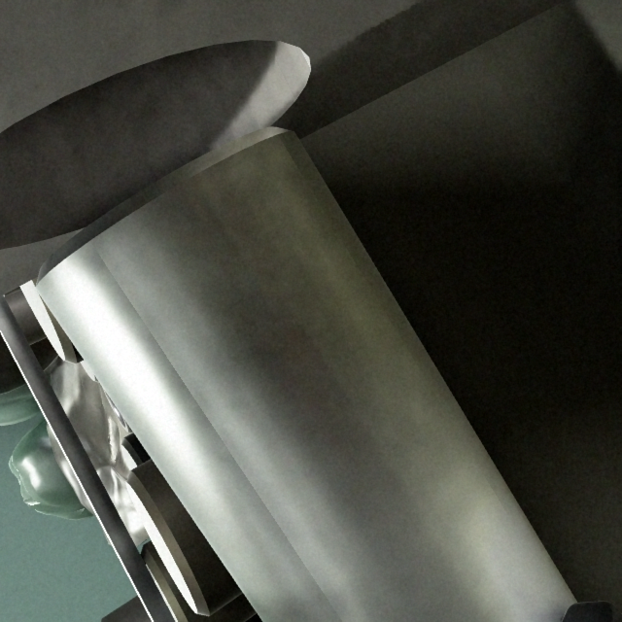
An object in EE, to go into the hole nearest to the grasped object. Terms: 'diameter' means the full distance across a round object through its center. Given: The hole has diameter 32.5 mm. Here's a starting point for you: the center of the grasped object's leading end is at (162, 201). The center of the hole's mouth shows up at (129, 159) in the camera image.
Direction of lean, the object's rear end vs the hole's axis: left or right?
right

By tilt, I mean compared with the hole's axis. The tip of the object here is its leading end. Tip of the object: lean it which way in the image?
Right

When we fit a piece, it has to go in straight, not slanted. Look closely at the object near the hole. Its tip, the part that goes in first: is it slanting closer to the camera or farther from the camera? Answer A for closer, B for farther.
A

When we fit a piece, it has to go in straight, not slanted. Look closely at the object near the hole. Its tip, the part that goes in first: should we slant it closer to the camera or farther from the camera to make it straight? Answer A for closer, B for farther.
B

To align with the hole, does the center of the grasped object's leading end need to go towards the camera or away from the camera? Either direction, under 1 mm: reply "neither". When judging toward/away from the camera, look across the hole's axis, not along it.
towards

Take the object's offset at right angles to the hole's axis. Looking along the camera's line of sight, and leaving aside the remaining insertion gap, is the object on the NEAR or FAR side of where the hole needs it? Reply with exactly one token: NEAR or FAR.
FAR

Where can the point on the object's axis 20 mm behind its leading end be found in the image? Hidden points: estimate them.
(274, 375)

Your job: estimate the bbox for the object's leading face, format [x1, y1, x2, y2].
[28, 119, 287, 279]

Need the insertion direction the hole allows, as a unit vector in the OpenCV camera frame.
[-0.45, -0.89, -0.03]

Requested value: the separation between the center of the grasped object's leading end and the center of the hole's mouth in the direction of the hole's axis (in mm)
1.9

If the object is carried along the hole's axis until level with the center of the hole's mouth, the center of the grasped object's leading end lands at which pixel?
(153, 182)

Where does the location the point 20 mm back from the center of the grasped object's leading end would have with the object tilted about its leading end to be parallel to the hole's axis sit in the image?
(258, 387)

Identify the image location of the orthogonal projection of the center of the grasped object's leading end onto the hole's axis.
(140, 181)
